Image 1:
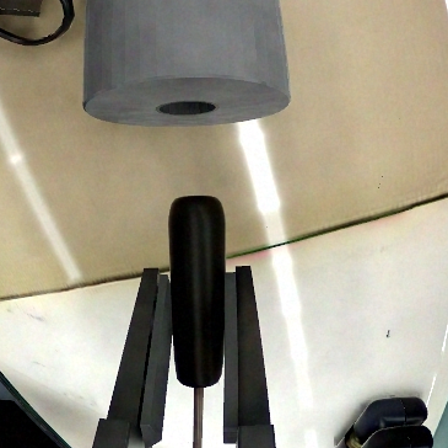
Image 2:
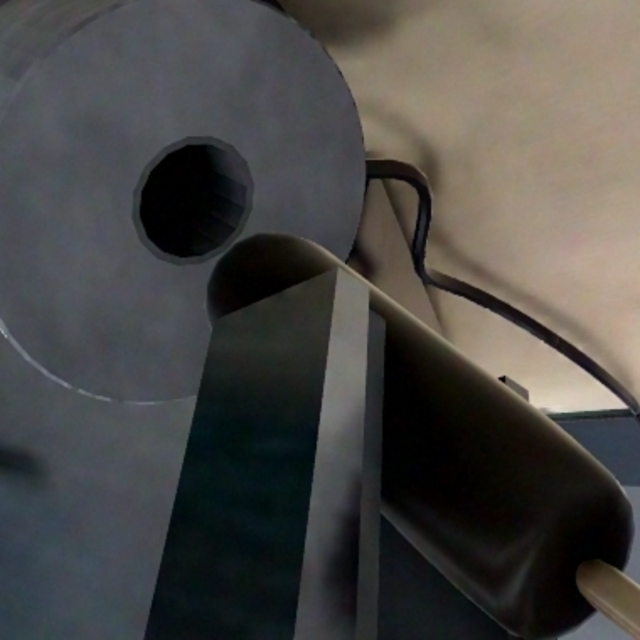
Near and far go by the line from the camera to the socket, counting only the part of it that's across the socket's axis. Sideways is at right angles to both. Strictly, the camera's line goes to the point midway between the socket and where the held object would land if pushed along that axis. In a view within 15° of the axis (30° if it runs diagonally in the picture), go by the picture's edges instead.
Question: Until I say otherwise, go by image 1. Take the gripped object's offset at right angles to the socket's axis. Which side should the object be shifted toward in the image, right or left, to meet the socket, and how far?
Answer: Left, 2 mm
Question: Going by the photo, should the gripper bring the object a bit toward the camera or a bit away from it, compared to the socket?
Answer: A bit away from the camera, 5 mm.
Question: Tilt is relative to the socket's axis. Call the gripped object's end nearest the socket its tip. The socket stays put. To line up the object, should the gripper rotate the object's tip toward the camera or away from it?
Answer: Rotate the tip 4.7° toward the camera.
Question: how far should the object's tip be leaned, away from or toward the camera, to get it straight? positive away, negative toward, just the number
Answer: -4.7°
